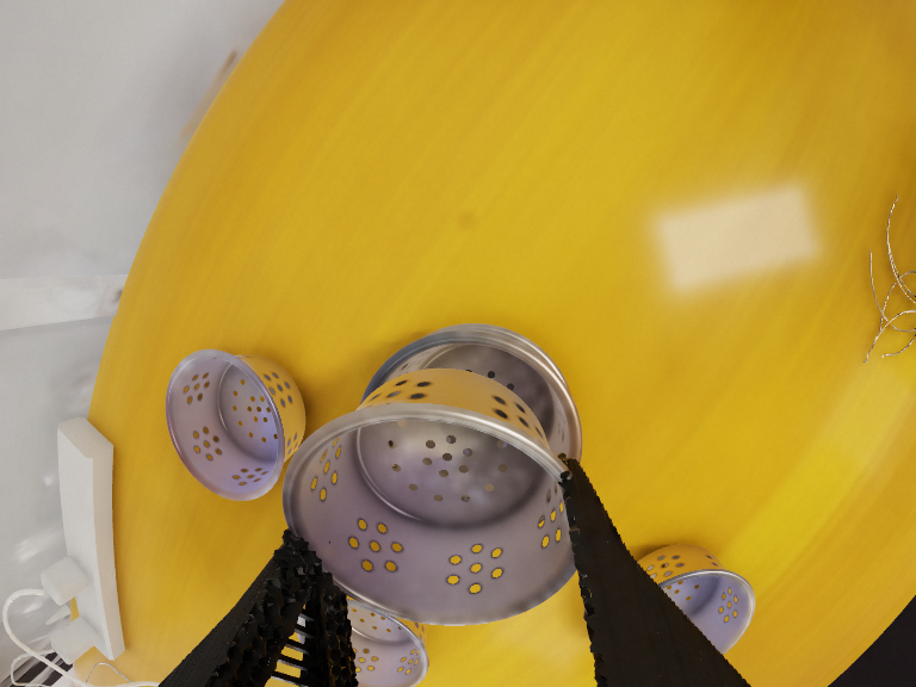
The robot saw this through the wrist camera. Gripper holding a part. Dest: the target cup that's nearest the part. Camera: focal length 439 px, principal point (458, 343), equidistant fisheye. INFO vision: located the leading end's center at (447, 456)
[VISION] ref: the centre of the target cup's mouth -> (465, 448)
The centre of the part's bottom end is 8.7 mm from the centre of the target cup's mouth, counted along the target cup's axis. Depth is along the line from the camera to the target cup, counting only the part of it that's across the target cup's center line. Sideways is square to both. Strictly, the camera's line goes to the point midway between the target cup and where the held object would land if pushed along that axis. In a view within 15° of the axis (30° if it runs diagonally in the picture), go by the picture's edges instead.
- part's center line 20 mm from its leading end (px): (438, 499)
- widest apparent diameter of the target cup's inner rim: 210 px
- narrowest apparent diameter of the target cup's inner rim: 193 px
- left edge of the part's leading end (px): (354, 421)
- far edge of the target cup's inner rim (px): (427, 528)
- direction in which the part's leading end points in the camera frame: [0.10, -0.35, 0.93]
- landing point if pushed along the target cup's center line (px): (452, 445)
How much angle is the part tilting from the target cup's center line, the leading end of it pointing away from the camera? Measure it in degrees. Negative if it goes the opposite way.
-11
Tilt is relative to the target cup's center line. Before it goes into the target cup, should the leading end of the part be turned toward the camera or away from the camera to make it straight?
away
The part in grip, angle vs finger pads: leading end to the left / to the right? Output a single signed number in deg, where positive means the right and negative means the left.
0
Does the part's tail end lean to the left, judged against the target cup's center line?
no
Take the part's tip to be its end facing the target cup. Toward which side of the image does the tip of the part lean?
Left
